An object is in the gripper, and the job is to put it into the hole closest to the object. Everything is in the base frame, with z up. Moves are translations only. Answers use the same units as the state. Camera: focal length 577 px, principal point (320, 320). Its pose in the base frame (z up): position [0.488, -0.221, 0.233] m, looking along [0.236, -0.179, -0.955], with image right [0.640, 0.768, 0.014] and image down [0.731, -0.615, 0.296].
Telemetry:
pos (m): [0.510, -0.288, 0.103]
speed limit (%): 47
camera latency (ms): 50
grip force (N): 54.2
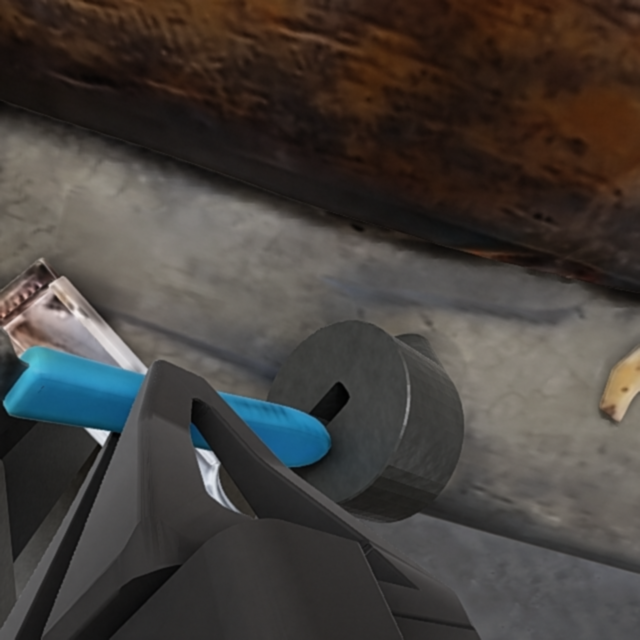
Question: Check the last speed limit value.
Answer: 47%
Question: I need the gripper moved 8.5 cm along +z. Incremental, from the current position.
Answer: [0.000, 0.000, 0.085]
